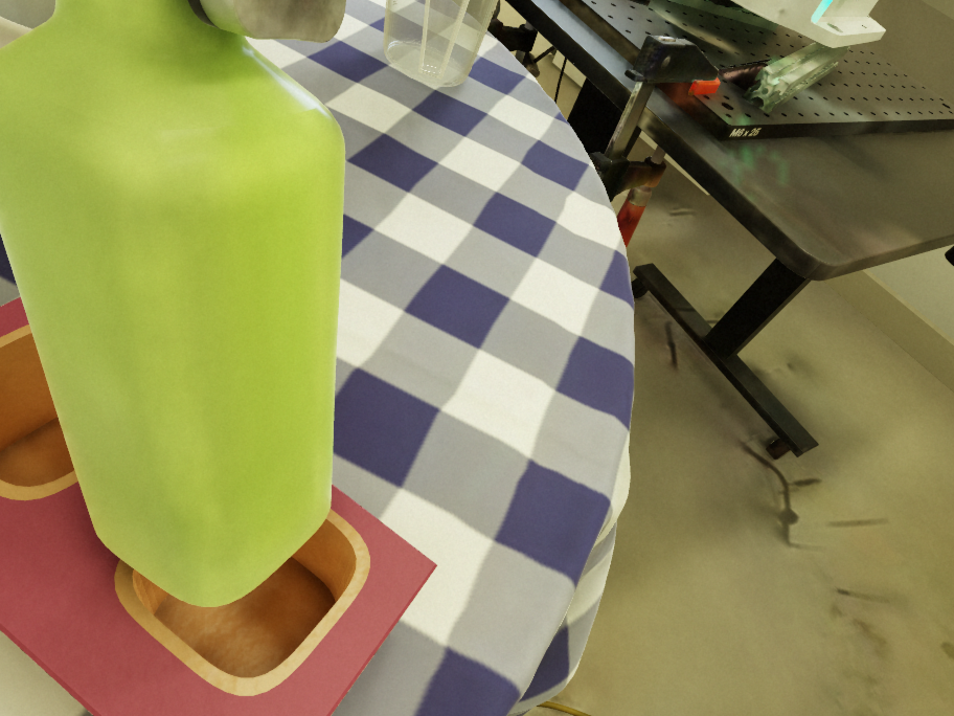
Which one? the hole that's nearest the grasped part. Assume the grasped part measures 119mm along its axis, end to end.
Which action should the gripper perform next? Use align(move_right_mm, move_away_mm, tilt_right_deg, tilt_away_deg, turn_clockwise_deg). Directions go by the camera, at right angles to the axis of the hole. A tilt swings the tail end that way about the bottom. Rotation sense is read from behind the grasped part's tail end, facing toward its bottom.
align(6.5, -7.6, 3, -15, 0)
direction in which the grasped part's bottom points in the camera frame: [-0.17, 0.78, 0.61]
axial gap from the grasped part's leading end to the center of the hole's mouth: 11 mm
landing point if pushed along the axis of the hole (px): [221, 536]
